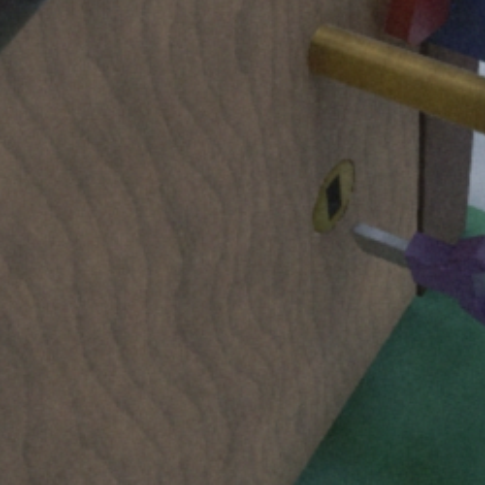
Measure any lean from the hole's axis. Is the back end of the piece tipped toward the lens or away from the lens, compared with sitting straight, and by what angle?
Toward the lens, 3°
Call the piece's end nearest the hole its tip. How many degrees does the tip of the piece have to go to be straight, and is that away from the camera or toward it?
3°, toward the camera
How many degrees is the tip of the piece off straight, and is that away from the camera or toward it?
3°, away from the camera
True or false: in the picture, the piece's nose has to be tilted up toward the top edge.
True
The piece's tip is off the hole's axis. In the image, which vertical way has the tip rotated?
Down
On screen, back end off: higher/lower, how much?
Higher, 3°
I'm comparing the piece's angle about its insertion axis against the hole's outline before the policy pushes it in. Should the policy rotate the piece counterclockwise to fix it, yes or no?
No.
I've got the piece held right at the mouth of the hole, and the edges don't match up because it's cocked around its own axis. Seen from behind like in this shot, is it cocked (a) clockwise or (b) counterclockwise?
b
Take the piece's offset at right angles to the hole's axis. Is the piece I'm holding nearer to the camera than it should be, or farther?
It's nearer than it should be.
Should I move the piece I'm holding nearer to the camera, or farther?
I should move it farther.
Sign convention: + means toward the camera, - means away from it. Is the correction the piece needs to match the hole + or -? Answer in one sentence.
The correction is -.
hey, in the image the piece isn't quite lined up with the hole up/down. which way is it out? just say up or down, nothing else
down
